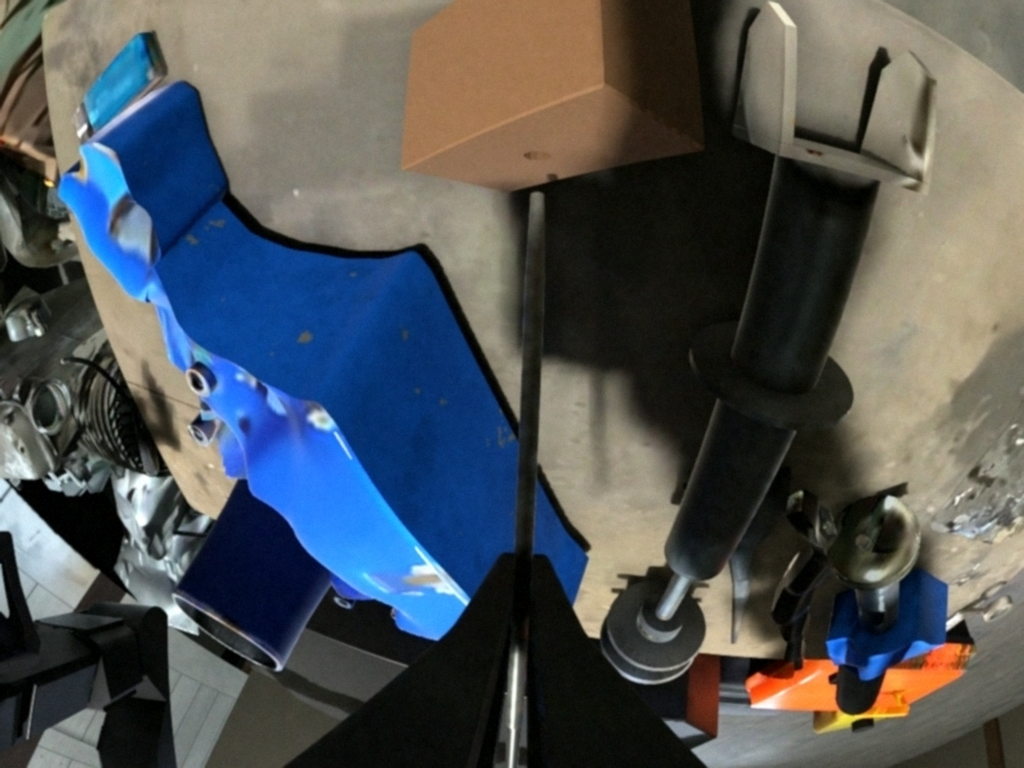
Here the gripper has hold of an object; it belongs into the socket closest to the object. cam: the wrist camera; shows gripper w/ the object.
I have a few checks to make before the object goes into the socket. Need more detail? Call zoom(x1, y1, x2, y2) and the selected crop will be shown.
zoom(390, 90, 620, 320)
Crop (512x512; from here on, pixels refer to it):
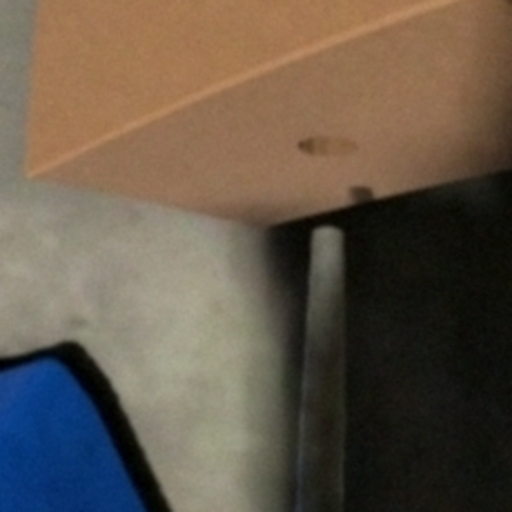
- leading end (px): (328, 232)
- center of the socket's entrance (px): (328, 146)
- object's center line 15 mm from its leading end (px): (323, 377)
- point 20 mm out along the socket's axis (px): (324, 341)
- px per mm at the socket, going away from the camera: 3.3
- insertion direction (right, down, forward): [0.02, -0.99, -0.13]
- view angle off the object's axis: 69 deg
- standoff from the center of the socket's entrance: 8.4 mm
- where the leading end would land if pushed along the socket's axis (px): (329, 154)
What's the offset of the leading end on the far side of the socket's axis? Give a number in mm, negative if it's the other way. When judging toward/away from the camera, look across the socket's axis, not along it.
2.5
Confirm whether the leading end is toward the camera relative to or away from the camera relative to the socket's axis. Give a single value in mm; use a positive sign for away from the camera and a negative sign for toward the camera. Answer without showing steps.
2.5
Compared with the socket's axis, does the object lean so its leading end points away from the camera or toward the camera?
away
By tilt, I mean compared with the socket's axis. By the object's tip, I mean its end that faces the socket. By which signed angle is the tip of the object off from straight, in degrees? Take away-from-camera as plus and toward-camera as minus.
+6°
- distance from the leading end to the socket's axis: 2.5 mm
